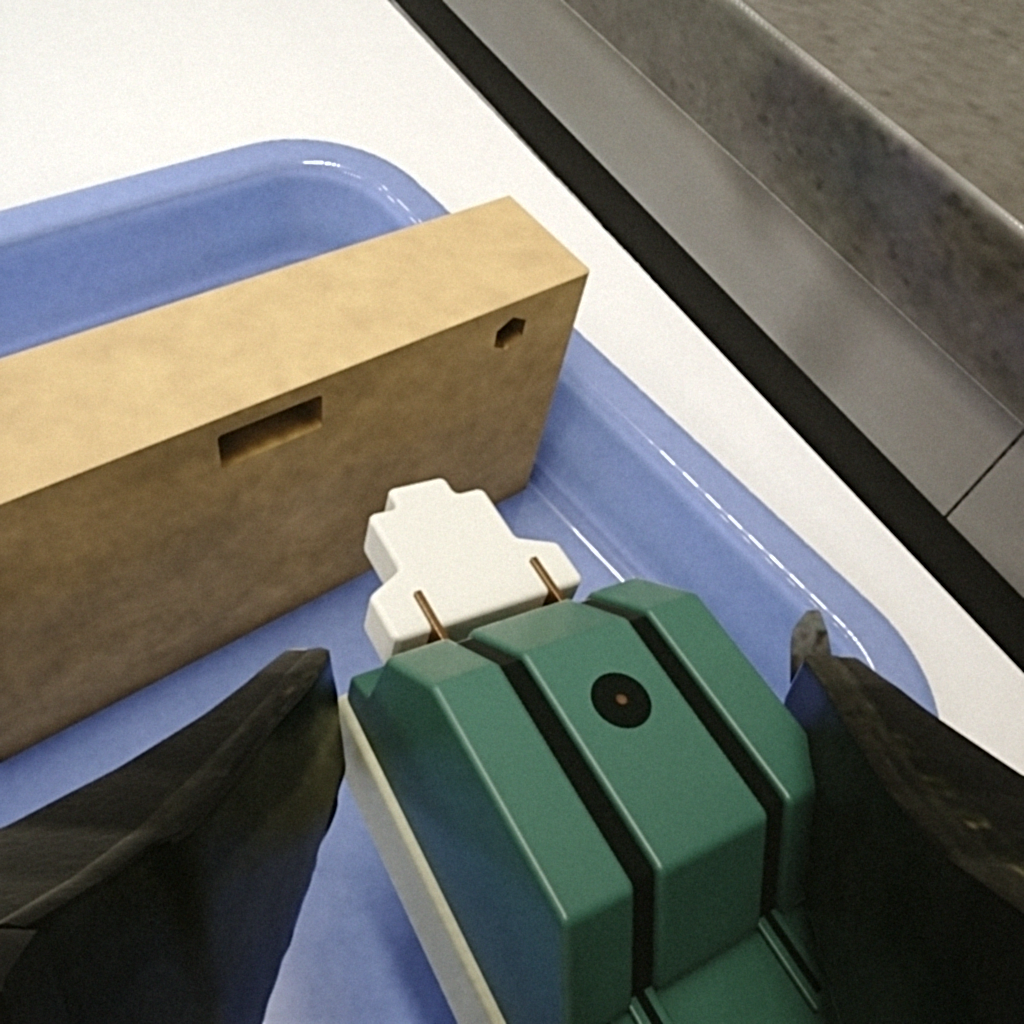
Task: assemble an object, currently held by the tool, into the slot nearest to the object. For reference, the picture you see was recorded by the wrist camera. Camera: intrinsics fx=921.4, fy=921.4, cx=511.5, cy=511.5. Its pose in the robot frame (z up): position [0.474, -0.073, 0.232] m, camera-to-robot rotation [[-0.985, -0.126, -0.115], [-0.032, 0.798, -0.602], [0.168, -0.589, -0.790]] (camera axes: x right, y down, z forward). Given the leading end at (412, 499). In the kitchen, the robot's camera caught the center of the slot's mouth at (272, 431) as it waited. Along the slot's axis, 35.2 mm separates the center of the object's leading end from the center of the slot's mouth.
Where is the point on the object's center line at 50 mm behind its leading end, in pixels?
(575, 763)
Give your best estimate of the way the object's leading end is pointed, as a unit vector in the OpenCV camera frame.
[-0.49, -0.71, 0.51]
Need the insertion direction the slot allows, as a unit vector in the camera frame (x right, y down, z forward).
[-0.61, -0.69, 0.39]
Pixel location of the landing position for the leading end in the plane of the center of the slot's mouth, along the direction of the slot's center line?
(298, 360)
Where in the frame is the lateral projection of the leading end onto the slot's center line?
(376, 567)
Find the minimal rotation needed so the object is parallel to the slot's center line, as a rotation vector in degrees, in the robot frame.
[-3, -3, 9]
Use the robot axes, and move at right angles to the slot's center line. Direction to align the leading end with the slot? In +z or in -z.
-z
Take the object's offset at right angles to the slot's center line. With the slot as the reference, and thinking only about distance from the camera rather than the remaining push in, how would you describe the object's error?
Closer to the camera than the target
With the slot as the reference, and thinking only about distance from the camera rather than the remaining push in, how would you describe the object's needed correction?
Further from the camera
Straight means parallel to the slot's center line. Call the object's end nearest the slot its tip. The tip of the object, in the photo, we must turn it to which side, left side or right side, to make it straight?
left
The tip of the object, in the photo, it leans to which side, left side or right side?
right
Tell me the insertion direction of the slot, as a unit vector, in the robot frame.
[0.64, -0.77, 0.00]
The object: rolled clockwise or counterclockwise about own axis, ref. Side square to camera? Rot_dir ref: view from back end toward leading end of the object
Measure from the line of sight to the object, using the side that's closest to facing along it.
Clockwise
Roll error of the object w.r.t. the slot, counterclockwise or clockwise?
Clockwise
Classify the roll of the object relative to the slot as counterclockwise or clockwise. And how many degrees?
Clockwise, 7.8°
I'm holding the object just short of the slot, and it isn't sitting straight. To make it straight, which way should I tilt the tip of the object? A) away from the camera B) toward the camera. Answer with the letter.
B
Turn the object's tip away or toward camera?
toward
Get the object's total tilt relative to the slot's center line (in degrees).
9.8°
